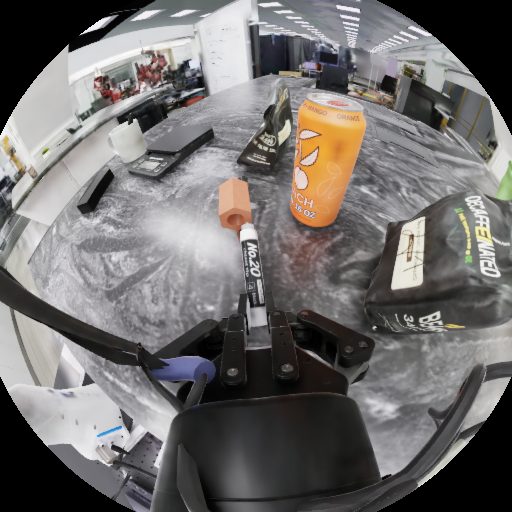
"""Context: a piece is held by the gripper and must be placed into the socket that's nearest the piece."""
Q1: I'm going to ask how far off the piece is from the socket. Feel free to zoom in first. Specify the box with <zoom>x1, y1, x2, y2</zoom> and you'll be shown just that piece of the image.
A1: <zoom>210, 200, 310, 300</zoom>
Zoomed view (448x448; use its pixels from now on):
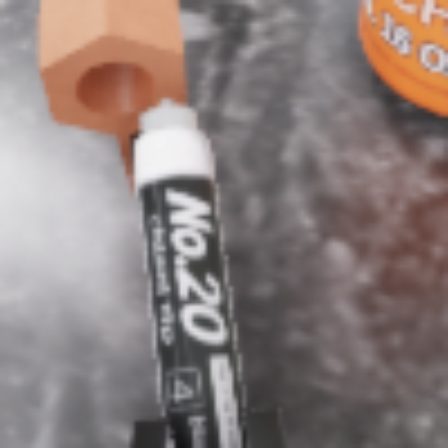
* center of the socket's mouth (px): [115, 89]
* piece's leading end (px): [166, 99]
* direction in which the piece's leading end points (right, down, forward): [-0.12, -0.97, 0.22]
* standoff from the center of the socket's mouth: 5.4 mm
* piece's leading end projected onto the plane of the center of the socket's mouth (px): [164, 81]
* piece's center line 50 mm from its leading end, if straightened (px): [187, 292]

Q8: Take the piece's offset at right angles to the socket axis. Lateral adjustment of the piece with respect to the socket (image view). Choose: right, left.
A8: Left

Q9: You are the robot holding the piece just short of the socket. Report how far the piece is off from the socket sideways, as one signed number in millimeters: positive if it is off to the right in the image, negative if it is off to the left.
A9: +11.4 mm

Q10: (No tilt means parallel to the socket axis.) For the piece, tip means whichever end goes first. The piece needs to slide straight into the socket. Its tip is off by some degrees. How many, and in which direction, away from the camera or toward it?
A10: 18 degrees, toward the camera.

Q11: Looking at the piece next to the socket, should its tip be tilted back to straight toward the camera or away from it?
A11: Its tip should be tilted back away from the camera.

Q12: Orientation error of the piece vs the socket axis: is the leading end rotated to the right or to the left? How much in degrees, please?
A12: left, 1°
